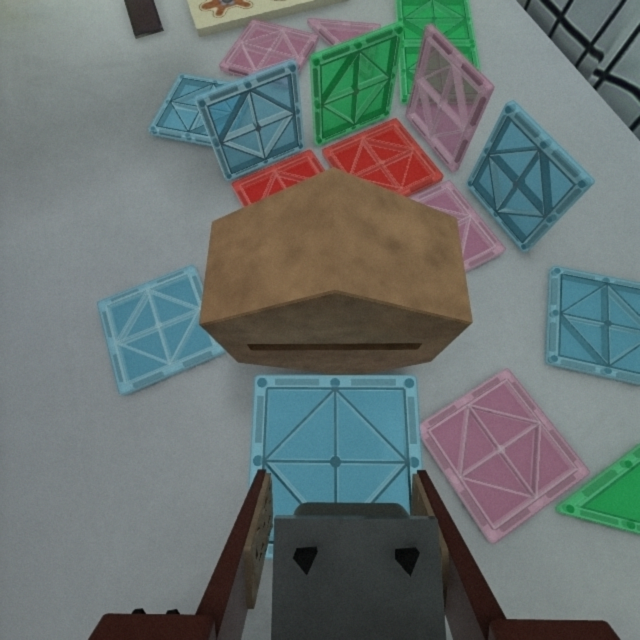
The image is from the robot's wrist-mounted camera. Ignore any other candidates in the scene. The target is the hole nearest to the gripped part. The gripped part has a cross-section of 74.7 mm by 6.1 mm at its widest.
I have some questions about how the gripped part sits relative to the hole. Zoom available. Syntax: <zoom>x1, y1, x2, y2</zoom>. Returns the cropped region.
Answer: <zoom>230, 290, 550, 610</zoom>
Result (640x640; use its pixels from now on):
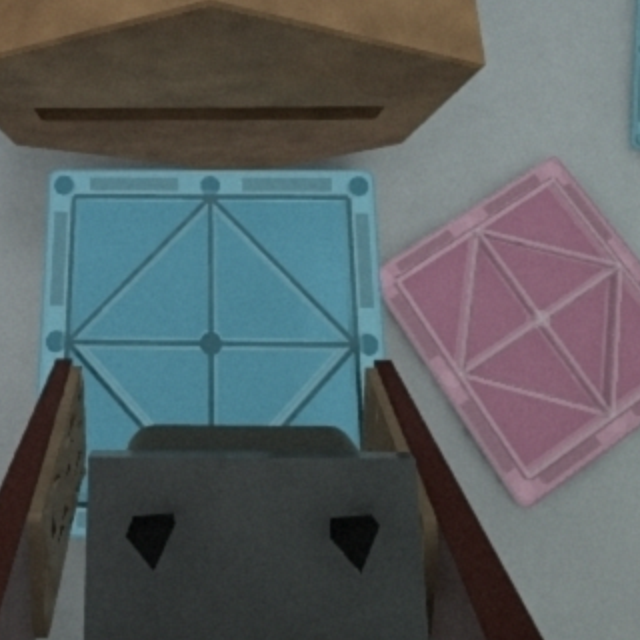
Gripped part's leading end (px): [210, 171]
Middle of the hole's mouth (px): [207, 114]
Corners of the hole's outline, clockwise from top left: [32, 108], [385, 106], [374, 119], [42, 121]
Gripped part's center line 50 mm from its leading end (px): [211, 404]
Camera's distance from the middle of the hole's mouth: 16.9 cm
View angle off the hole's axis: 73.8 degrees
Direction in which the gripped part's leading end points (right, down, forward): [0.01, -0.96, 0.27]
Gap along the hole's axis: 0.0123 m
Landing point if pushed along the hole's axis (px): [209, 120]

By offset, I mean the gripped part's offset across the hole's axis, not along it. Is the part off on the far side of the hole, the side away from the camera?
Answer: Yes

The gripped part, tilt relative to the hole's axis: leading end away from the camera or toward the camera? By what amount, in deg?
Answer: Toward, 4.8 degrees

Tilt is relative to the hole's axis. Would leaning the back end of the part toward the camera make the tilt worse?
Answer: No
